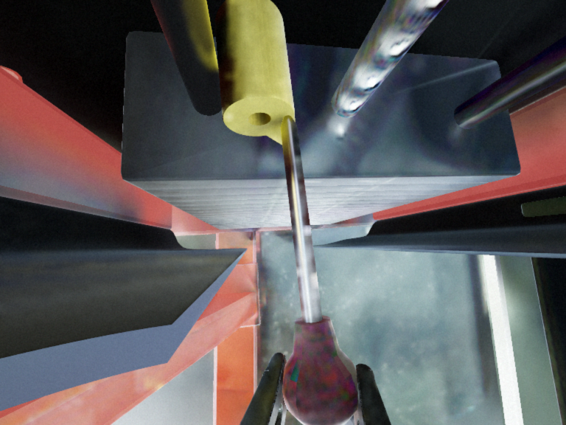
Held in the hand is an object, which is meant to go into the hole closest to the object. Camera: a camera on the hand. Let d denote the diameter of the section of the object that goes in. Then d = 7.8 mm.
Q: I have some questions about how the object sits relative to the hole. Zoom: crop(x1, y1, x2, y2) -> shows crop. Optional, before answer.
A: crop(210, 60, 350, 200)
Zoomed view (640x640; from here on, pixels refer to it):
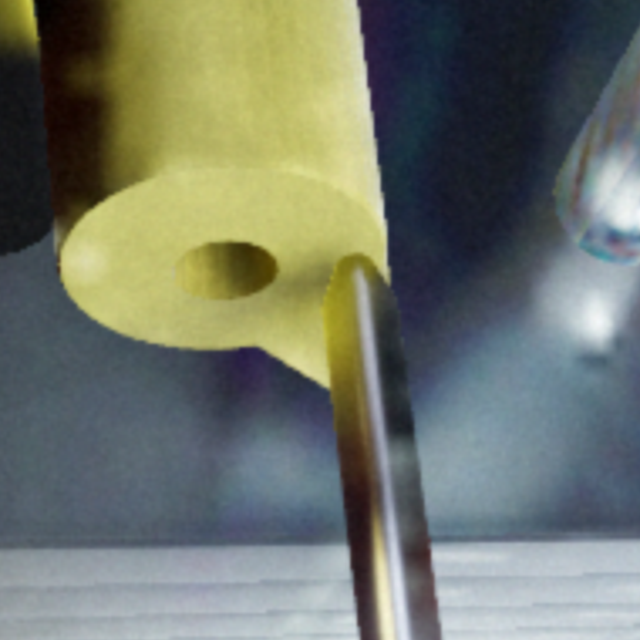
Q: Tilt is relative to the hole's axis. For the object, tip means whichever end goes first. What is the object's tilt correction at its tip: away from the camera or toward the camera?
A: The tip needs 5° toward the camera.
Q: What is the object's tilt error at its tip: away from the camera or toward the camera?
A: The tip is off by 5° away from the camera.
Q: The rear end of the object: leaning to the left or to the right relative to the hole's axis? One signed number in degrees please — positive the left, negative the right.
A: 0
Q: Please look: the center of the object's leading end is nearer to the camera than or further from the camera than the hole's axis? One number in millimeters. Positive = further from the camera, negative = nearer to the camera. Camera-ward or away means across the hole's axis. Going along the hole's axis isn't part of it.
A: -0.4
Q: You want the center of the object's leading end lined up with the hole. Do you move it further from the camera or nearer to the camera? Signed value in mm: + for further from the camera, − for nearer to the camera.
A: 0.4
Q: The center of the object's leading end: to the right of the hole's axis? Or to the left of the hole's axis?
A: Right
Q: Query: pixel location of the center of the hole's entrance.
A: x=225, y=271
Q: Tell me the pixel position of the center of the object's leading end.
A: x=354, y=265
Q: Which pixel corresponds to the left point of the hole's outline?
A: x=172, y=278
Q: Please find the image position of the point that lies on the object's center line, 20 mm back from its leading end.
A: x=376, y=442
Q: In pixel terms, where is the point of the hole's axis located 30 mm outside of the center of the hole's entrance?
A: x=254, y=549
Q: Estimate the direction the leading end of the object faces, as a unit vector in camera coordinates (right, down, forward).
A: [-0.10, -0.97, 0.21]
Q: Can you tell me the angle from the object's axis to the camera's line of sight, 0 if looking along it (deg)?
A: 55
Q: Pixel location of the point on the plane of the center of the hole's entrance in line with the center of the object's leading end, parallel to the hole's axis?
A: x=353, y=255
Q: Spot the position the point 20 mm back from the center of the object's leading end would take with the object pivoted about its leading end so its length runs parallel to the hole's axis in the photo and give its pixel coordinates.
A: x=376, y=449
